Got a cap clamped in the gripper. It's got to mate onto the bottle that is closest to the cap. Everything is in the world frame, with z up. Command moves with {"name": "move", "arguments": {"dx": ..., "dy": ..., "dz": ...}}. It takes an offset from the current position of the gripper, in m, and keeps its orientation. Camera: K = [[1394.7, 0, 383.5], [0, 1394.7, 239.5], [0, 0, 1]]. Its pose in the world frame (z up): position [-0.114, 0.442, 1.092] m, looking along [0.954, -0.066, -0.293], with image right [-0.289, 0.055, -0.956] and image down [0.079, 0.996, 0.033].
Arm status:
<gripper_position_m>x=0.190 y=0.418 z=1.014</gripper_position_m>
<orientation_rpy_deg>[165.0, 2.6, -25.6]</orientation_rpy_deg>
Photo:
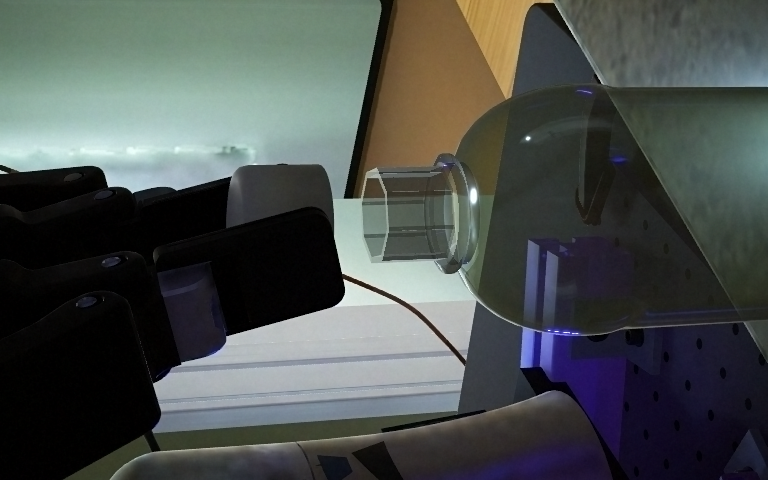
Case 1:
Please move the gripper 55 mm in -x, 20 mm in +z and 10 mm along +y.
{"name": "move", "arguments": {"dx": -0.055, "dy": 0.010, "dz": 0.020}}
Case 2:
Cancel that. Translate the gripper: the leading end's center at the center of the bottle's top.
{"name": "move", "arguments": {"dx": 0.000, "dy": -0.002, "dz": -0.013}}
